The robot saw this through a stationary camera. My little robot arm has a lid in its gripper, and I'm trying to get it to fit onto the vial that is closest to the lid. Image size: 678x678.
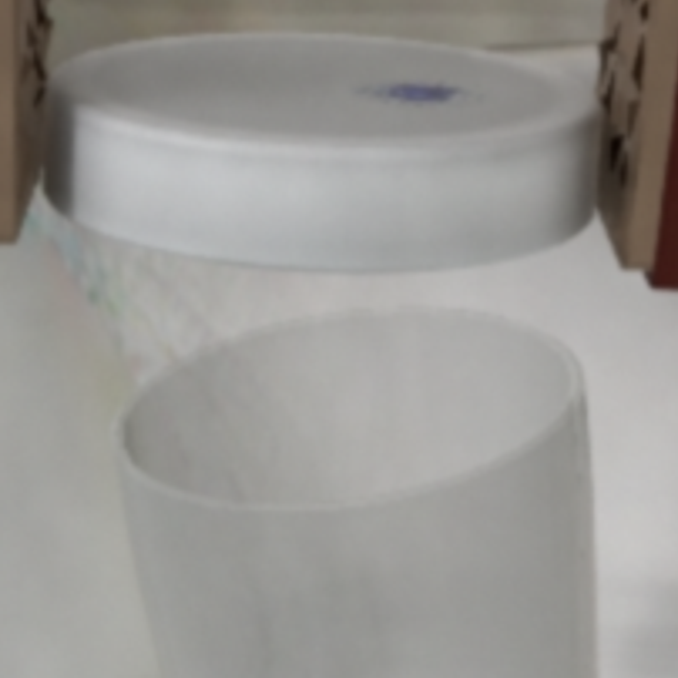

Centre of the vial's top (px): [344, 397]
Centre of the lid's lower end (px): [317, 196]
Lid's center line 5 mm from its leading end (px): [321, 133]
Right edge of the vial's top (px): [584, 362]
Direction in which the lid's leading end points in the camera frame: [-0.03, 0.91, 0.41]
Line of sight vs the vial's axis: 66.4°
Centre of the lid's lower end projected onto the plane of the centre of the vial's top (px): [345, 396]
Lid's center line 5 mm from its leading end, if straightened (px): [309, 135]
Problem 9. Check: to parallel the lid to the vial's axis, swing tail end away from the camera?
No
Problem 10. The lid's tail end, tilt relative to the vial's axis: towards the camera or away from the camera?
Away
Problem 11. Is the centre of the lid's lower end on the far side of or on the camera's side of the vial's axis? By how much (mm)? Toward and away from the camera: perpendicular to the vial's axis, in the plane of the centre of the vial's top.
Far side, 0.1 mm
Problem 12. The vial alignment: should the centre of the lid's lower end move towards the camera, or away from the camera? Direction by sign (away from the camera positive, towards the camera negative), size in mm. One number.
-0.1
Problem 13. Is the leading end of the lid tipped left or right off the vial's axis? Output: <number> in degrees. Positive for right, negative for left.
-10.5
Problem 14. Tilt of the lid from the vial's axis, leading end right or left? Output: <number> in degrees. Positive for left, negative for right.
+10.5
